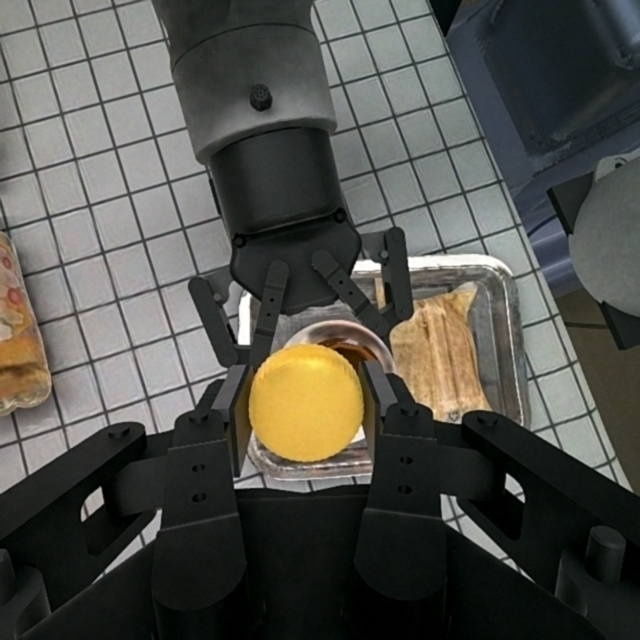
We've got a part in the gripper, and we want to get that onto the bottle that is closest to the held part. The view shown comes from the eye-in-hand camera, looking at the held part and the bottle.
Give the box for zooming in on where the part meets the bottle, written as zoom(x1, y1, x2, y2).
zoom(160, 230, 420, 490)
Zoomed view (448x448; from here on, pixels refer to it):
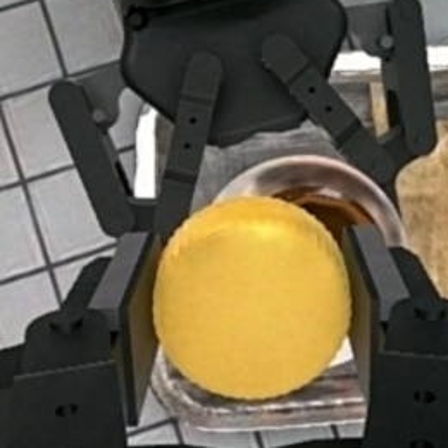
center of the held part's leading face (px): (252, 284)
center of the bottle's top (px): (316, 266)
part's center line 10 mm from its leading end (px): (252, 307)
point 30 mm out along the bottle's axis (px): (331, 272)
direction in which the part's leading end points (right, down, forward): [-0.03, -0.27, 0.96]
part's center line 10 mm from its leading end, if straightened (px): (252, 287)
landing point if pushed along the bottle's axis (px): (251, 279)
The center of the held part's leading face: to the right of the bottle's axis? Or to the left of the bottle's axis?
left
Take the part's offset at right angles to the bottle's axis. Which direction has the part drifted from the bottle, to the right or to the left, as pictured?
It has drifted to the left.
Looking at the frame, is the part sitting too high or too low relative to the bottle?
Too low
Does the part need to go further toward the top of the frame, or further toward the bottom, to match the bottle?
Further toward the top
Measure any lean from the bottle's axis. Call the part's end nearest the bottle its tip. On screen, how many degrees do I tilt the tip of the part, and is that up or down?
22.1°, down
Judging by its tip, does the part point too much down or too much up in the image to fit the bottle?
up
